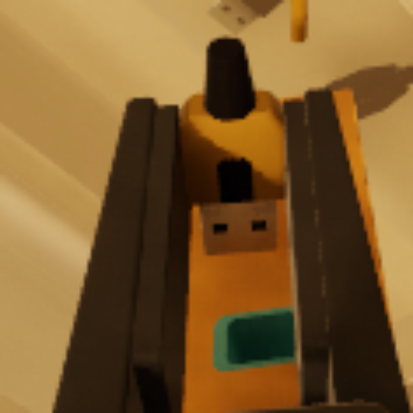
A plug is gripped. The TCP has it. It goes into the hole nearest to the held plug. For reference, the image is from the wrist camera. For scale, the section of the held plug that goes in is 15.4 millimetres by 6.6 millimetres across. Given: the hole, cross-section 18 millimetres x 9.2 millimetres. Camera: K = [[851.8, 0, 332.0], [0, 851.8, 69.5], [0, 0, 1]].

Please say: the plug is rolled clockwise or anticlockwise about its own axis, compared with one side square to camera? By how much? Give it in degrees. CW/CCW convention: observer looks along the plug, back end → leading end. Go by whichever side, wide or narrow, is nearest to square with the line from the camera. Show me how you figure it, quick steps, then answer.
Across its leading end, its midline runs from [204, 246] to [278, 240]
Square to the camera, that would run from [204, 247] to [277, 239]
So it's rolled about 2° clockwise
Answer: clockwise, 2 degrees

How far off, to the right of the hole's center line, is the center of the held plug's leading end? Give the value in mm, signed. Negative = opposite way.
-2.5

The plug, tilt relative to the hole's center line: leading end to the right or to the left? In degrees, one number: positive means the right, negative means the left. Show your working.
Leading end at [241, 243]
30 mm back along its center line: [230, 99]
If it were straight, that would be at [206, 99]
The difference has a component of 23.4 px to the right
At about 7.04 px/mm, that's 23.4 / 7.04 = 3.3 mm
Its back end leans asin(3.3 / 30) = 6° that way, so its leading end points to the left
Answer: -6

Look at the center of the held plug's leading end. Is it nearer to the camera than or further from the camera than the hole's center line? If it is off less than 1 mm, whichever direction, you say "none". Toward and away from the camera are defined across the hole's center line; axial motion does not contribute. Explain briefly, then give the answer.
Leading end at [241, 243], hole at [279, 335]
Gap along the axis ≈ 16.2 mm
Pushed straight in, it lands at [257, 307]
Its miss has a component of 33.0 px further from the camera
Scale that way ≈ 4.67 px/mm
Offset = 33.0 / 4.67 = 7.1 mm
Answer: further
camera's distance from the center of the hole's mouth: 15.1 cm
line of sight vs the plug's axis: 43 degrees
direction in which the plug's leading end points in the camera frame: [-0.01, 0.81, 0.59]
